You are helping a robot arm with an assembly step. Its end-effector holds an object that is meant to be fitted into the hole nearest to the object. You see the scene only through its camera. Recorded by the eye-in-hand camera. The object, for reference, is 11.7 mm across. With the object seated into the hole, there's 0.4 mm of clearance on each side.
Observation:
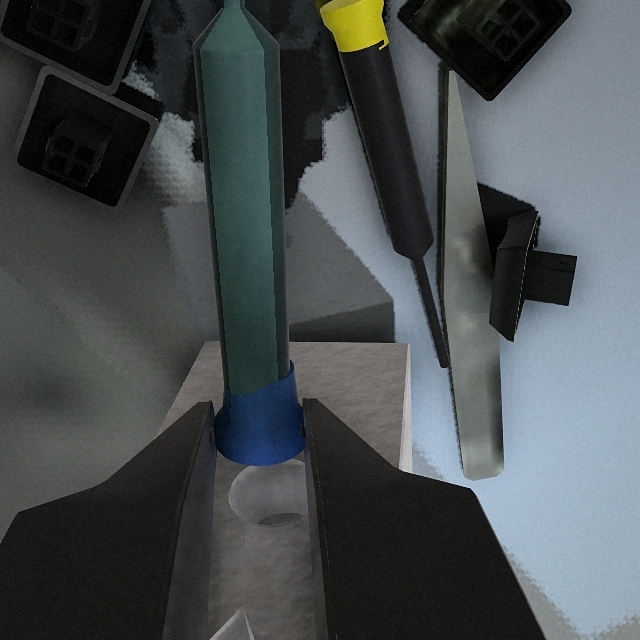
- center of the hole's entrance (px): (274, 489)
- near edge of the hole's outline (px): (280, 524)
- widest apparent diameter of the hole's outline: 93 px
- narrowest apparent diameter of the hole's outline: 67 px
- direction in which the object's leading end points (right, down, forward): [0.00, 0.87, 0.49]
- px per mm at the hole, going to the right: 7.5
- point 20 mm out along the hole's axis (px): (255, 368)
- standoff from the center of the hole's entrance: 10.1 mm
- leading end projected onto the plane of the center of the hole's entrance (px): (271, 498)
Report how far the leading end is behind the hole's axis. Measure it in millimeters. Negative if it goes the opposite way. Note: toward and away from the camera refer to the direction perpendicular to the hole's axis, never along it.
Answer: -1.6
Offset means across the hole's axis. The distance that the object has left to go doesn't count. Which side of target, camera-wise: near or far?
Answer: Near.
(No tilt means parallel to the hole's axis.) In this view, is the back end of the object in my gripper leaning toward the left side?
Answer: No
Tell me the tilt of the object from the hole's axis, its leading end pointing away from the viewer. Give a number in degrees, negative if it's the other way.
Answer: -0.8
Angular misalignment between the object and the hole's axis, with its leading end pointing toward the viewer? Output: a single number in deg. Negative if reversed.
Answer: +0.8
